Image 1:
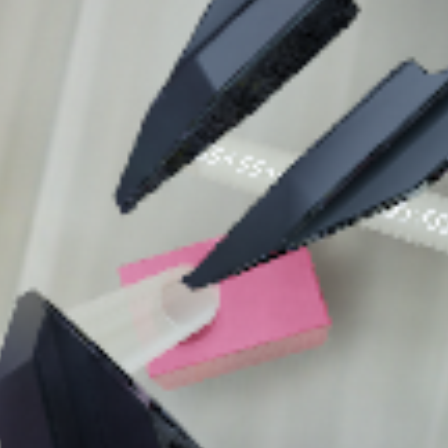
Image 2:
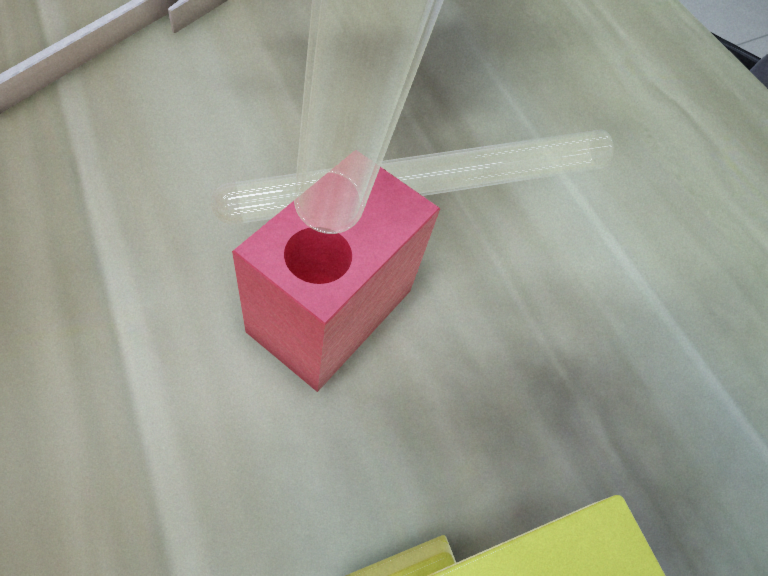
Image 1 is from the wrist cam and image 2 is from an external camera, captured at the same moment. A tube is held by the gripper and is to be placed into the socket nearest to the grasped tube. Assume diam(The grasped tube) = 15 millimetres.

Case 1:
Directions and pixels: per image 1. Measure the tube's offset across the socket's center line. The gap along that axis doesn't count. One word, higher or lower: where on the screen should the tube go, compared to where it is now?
lower
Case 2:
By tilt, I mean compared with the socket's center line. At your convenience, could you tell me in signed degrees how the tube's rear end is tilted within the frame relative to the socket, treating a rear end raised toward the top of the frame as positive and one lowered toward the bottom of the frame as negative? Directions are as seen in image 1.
-14°
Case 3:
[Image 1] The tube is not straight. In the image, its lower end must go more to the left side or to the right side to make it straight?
left
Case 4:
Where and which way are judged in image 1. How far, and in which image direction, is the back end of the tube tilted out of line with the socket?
7° to the left
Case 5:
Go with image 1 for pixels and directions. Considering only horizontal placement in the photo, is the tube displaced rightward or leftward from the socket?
It's displaced rightward.
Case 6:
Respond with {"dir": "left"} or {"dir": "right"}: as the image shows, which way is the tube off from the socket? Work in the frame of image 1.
{"dir": "right"}
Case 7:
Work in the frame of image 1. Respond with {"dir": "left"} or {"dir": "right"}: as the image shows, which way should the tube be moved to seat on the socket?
{"dir": "left"}
